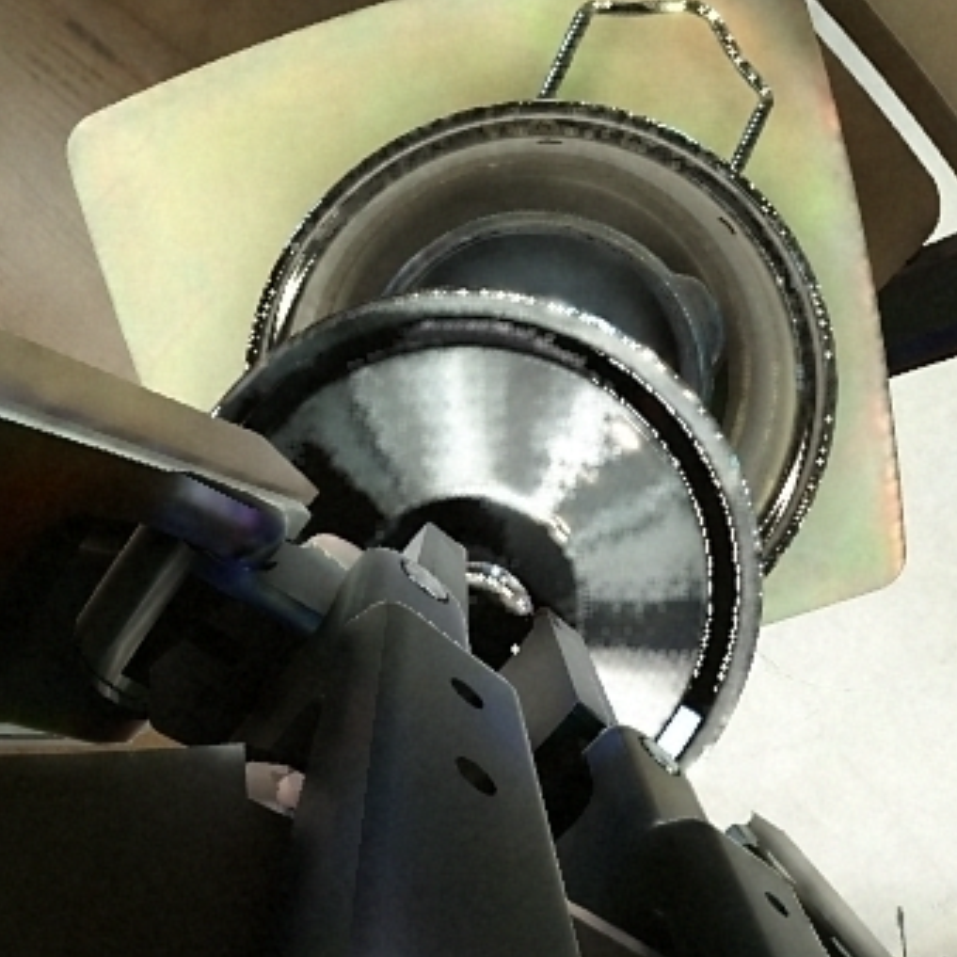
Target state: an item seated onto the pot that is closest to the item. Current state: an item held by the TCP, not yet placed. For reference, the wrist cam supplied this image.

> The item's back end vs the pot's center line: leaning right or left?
right
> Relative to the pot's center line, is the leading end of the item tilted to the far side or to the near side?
far side
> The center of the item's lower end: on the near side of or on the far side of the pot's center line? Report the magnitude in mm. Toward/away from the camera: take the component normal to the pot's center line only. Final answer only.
far side, 25.1 mm
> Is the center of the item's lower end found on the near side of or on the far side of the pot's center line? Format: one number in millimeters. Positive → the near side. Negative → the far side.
-25.1
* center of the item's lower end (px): x=464, y=606
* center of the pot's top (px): x=550, y=414
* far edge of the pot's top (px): x=584, y=680
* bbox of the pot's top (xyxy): [244, 98, 836, 683]
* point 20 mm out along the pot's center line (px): x=565, y=447
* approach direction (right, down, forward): [-0.01, -0.35, 0.94]
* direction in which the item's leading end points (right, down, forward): [-0.09, -0.12, 0.99]
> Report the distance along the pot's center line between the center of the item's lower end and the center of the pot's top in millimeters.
Can't tell exactly from nearly end-on: about 1 to 15 mm. A side view would help.
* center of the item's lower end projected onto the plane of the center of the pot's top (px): x=464, y=572
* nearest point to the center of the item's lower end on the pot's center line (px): x=559, y=434
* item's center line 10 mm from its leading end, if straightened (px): x=465, y=637
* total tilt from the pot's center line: 14 degrees
